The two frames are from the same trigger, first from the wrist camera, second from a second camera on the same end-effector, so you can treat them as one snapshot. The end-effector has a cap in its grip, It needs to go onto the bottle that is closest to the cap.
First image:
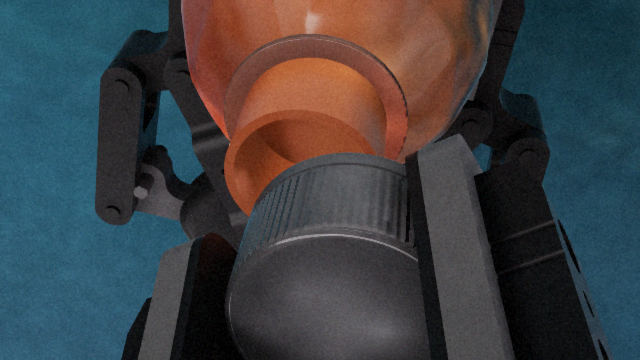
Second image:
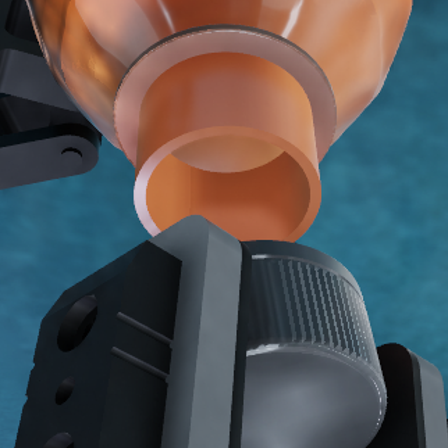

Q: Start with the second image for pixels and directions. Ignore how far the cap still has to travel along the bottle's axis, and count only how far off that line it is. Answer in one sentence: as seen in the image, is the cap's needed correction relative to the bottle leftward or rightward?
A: Its needed correction is leftward.

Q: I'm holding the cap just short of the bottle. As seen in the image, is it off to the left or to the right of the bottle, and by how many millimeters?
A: To the right, 2 mm

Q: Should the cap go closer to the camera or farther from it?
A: Closer

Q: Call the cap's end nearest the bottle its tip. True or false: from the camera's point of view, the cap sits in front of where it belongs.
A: False

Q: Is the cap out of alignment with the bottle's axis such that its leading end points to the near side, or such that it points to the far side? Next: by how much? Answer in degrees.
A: far side, 1 degree

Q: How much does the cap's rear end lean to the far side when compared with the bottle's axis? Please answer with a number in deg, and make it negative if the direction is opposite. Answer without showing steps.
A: -1

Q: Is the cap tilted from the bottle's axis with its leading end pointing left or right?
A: left
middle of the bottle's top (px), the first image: [302, 178]
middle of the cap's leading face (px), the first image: [353, 244]
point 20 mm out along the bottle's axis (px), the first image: [284, 265]
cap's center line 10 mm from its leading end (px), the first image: [347, 290]
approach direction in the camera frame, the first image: [0.11, -0.59, 0.80]
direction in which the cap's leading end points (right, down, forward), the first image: [0.11, -0.53, 0.84]
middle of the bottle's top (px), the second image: [228, 198]
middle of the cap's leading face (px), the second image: [250, 322]
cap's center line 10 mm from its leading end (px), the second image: [260, 381]
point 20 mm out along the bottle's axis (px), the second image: [232, 310]
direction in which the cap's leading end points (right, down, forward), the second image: [-0.20, -0.66, 0.72]
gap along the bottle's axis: 15 mm
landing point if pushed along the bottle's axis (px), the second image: [247, 243]
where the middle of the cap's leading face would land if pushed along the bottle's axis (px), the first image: [359, 182]
